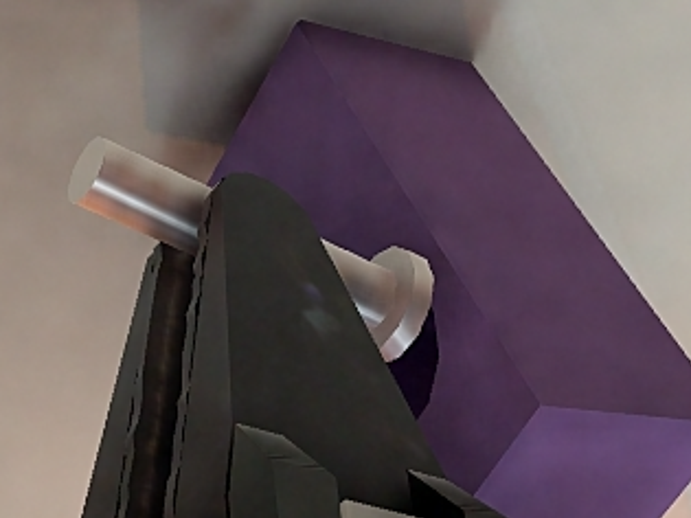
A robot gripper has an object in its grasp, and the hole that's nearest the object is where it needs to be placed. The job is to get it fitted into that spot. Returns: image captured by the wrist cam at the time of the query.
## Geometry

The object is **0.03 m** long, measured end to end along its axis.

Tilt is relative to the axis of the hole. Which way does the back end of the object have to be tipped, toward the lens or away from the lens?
Toward the lens
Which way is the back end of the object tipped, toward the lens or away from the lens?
Away from the lens
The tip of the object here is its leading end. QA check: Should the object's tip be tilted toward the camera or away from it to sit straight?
The tip should be tilted 6° away from the camera.
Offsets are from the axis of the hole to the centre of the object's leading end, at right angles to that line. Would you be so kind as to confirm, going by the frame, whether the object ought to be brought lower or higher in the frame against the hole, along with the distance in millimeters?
Lower, 4.4 mm
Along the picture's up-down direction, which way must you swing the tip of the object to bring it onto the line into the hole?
Upward
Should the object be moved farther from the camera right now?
Yes
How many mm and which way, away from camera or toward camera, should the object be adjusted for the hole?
8.8 mm away from the camera.
